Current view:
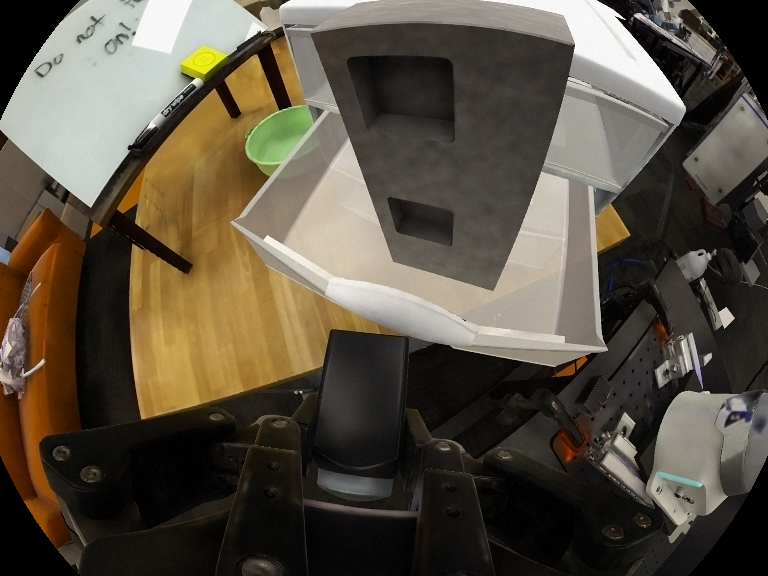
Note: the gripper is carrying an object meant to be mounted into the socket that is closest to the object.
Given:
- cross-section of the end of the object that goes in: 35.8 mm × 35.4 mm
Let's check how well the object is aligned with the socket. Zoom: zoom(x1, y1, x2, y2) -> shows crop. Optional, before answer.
zoom(150, 150, 570, 570)
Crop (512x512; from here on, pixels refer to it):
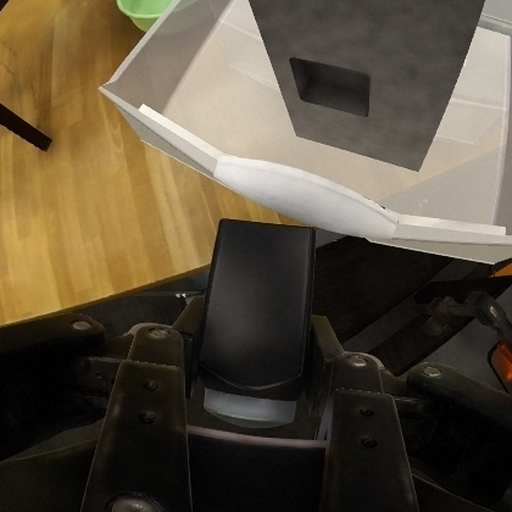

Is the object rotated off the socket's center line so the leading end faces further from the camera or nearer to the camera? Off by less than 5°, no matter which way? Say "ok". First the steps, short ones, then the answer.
If it were straight, the object would be seen about 86° from end-on
It's seen about 67° from end-on
Its rear end leans 86 - 67 = 19° nearer to the camera, so its leading end points further from the camera
Final answer: further

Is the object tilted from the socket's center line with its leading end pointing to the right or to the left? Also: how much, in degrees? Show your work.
Leading end at [269, 242]
50 mm back along its center line: [250, 369]
If it were straight, that would be at [222, 356]
The difference has a component of 29.7 px to the right
At about 2.71 px/mm, that's 29.7 / 2.71 = 11.0 mm
Its rear end leans asin(11.0 / 50) = 13° that way, so its leading end points to the left
Final answer: 13° left

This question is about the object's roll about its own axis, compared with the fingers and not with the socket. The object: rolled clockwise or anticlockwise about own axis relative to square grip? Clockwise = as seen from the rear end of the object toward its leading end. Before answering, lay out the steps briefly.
Across its leading end, its midline runs from [225, 237] to [314, 246]
Square in the fingers, that would run from [225, 234] to [313, 248]
So it's rolled about 8° anticlockwise
Final answer: anticlockwise

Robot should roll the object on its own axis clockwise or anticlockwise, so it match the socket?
anticlockwise

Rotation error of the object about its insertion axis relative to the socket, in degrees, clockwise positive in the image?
+6

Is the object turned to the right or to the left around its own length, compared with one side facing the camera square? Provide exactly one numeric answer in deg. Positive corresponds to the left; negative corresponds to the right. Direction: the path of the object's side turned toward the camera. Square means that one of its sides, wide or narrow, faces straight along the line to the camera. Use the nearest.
6

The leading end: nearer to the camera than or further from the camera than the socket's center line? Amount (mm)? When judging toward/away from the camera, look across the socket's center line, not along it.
0.3 mm further

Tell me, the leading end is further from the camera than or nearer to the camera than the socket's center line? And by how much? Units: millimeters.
0.3 mm further
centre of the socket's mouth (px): [331, 88]
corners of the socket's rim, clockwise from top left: [288, 56], [370, 74], [368, 118], [300, 100]
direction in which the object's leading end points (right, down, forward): [0.11, -0.81, 0.58]
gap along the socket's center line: 74.2 mm
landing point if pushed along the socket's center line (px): [331, 89]
